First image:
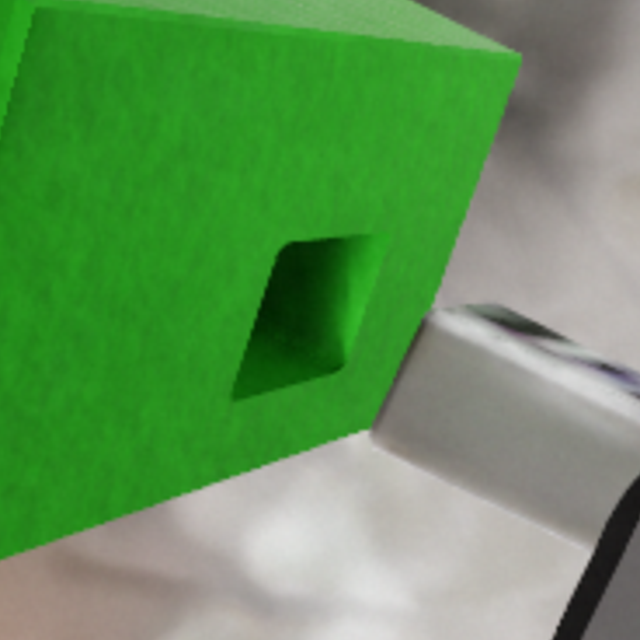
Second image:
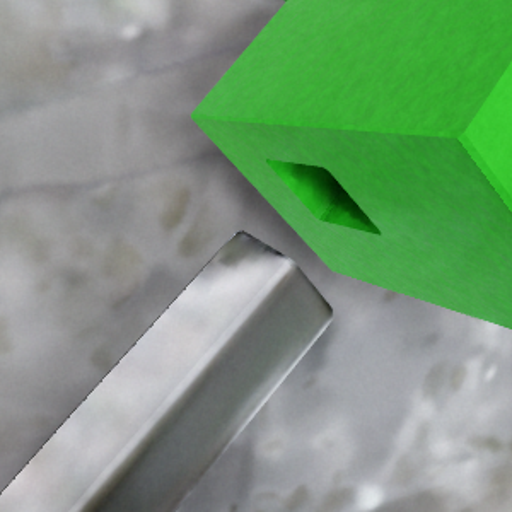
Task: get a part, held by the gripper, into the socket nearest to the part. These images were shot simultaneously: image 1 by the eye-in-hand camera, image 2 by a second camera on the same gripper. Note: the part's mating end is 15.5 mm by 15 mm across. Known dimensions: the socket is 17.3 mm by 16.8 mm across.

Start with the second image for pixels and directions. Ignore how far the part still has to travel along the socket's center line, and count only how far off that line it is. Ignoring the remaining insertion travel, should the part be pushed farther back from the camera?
Yes.
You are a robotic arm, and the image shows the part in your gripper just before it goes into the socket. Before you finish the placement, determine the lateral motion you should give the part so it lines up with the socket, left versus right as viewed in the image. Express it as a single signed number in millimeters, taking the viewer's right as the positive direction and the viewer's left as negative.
-2 mm
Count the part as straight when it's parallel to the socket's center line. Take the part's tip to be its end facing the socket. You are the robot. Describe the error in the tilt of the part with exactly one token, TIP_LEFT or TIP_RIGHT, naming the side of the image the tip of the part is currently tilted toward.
TIP_RIGHT
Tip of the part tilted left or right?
Right
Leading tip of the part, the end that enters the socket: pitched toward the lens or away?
Toward the lens
